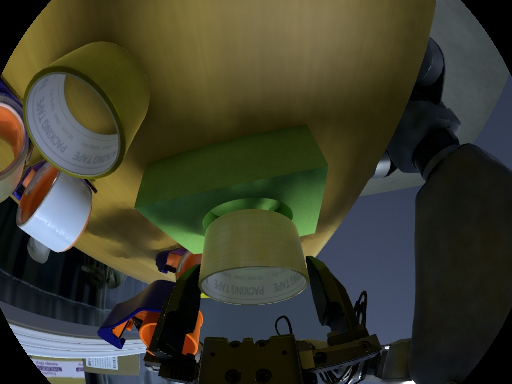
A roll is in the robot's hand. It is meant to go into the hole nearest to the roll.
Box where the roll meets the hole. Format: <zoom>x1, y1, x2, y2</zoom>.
<zoom>170, 180, 330, 340</zoom>
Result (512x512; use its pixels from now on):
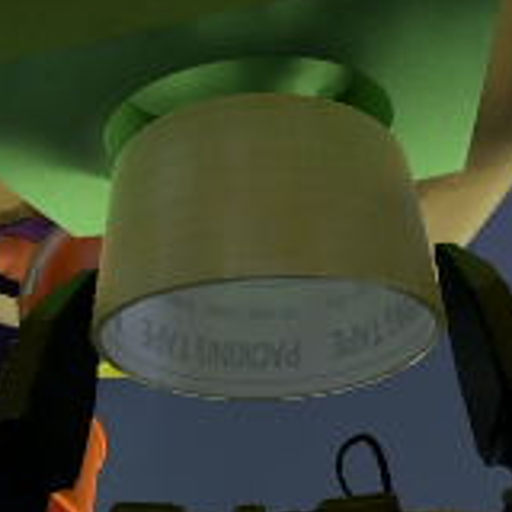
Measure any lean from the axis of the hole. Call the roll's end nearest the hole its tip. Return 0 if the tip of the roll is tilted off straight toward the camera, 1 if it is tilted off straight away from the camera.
1
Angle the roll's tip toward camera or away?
toward
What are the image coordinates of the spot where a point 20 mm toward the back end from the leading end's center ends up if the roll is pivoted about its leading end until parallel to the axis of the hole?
(271, 267)
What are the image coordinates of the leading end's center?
(262, 196)
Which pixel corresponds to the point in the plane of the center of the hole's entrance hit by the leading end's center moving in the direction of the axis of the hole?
(255, 139)
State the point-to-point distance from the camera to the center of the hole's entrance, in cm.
17.5 cm
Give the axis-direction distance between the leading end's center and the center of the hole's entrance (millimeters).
17.5 mm
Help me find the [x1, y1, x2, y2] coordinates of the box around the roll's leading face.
[113, 91, 410, 267]
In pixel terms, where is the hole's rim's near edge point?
(240, 58)
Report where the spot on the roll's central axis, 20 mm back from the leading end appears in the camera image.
(265, 261)
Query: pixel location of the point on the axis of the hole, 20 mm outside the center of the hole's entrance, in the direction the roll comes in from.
(258, 206)
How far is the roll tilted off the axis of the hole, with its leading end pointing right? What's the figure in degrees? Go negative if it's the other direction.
4
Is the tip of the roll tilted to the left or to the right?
The tip is tilted to the right.
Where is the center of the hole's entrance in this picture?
(250, 140)
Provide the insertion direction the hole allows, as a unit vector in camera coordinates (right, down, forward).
[-0.12, -0.80, 0.59]
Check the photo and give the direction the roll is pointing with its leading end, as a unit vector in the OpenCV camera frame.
[-0.05, -0.64, 0.76]
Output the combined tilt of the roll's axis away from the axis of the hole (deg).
14°
